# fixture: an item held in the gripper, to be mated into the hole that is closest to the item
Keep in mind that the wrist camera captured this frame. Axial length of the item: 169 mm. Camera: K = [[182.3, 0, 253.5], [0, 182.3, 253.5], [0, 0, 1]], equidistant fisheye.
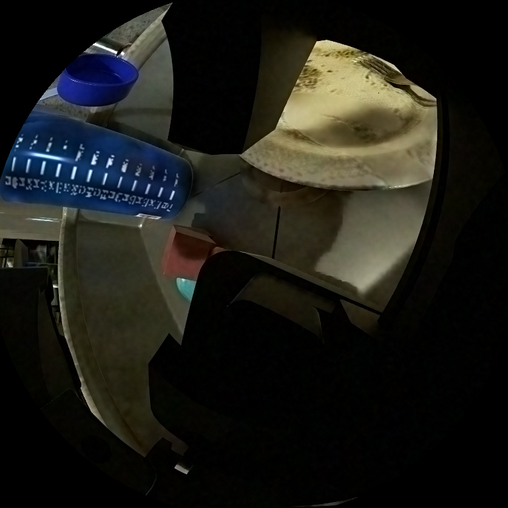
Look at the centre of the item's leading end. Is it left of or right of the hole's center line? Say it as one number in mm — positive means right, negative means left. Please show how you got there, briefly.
Leading end at (212, 250), hole at (208, 256)
Gap along the axis ≈ 2.0 mm
Pushed straight in, it lands at (212, 249)
Its miss has a component of 4.7 px right
Scale that way ≈ 1.03 px/mm
Offset = 4.7 / 1.03 = 4.6 mm
=> 4.6
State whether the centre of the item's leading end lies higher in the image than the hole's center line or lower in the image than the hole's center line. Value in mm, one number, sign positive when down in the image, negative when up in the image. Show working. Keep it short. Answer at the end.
Leading end at (212, 250), hole at (208, 256)
Gap along the axis ≈ 2.0 mm
Pushed straight in, it lands at (212, 249)
Its miss has a component of 5.9 px up in the image
Scale that way ≈ 0.99 px/mm
Offset = 5.9 / 0.99 = 6.0 mm
=> -6.0
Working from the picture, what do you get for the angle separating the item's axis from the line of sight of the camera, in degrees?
36°
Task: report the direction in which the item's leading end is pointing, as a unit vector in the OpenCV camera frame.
[-0.60, -0.42, 0.68]
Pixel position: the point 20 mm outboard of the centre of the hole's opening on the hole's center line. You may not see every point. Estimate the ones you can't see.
(214, 264)
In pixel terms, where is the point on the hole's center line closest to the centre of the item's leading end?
(208, 257)
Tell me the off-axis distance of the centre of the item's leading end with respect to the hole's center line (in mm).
7.5 mm
